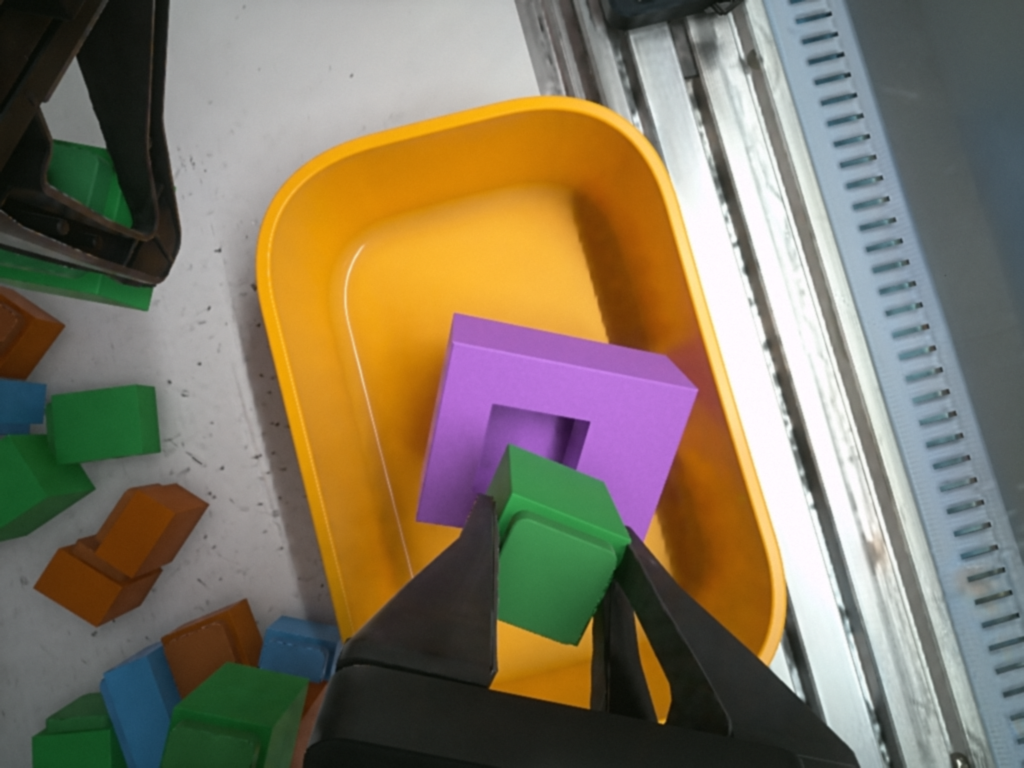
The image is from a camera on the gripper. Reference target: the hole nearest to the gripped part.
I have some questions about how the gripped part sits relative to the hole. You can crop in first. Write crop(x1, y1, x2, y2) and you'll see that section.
crop(350, 368, 750, 768)
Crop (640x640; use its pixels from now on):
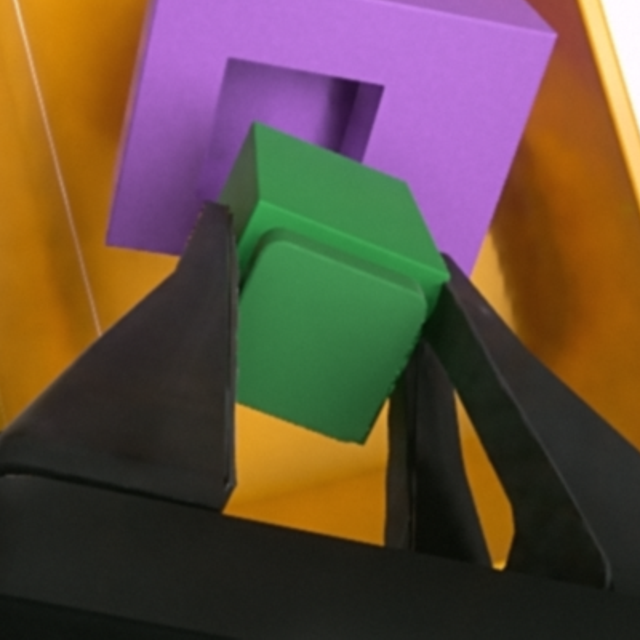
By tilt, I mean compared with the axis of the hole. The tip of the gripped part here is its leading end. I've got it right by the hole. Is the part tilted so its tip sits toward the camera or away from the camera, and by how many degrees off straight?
Tip away from the camera, 9°
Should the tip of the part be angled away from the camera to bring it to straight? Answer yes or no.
no
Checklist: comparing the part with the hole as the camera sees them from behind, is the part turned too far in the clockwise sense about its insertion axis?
Yes
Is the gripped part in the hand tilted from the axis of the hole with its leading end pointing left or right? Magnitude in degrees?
1° right
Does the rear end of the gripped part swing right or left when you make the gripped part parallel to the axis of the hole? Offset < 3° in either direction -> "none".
none
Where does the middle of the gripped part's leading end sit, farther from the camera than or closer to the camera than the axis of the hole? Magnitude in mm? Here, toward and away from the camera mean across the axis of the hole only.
2.8 mm farther
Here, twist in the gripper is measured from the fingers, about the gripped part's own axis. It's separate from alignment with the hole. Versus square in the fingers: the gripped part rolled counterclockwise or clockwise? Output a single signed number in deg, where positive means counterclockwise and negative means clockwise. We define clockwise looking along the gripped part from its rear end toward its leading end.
-9
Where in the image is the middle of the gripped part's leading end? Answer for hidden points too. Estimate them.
(297, 224)
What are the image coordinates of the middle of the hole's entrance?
(288, 142)
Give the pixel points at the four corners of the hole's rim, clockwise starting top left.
(227, 56), (385, 85), (344, 222), (194, 198)
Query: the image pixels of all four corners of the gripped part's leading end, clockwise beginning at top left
(253, 119), (407, 182), (338, 323), (187, 265)
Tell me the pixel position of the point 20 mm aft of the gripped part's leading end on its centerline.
(304, 272)
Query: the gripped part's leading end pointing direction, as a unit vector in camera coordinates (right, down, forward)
[-0.03, -0.22, 0.98]
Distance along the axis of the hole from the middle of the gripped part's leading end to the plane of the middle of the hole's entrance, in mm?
26.8 mm
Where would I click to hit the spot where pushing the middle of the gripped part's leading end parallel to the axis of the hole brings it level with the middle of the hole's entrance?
(283, 155)
